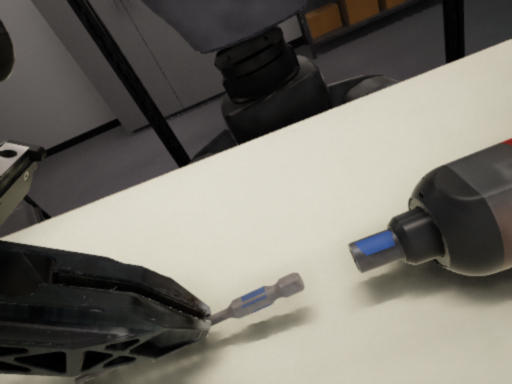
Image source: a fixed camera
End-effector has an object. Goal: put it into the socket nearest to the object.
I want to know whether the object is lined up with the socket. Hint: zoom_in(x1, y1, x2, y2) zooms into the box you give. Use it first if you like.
zoom_in(160, 164, 380, 384)
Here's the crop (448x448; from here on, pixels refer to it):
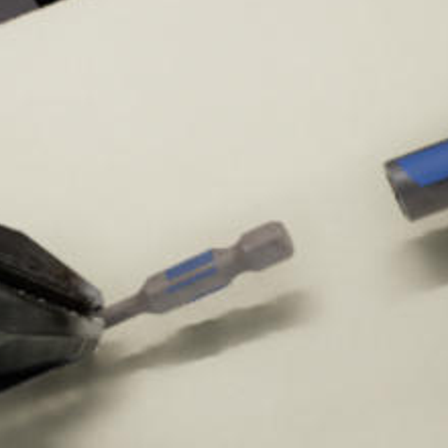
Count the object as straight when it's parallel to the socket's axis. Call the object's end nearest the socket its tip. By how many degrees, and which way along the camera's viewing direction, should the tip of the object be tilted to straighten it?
4° away from the camera
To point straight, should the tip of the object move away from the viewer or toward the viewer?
away
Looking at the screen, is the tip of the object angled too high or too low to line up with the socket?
Too high
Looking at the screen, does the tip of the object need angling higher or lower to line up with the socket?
Lower
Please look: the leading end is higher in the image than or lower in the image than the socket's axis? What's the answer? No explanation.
lower
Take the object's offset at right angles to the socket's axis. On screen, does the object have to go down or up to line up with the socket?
Up
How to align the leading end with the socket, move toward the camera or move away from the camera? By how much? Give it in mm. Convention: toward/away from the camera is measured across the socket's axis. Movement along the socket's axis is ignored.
Hard to tell from this view: somewhere between 15.0 mm toward and 7.0 mm away. A closer look or another angle would help.
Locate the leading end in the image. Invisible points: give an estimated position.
[287, 236]
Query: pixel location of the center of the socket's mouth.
[395, 193]
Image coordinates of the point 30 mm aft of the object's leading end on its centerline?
[133, 306]
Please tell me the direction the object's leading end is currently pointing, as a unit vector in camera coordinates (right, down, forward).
[0.87, -0.46, -0.19]
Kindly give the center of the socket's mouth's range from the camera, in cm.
11.4 cm
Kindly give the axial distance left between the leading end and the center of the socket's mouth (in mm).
19.1 mm
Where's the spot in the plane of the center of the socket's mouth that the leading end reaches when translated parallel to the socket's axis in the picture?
[397, 196]
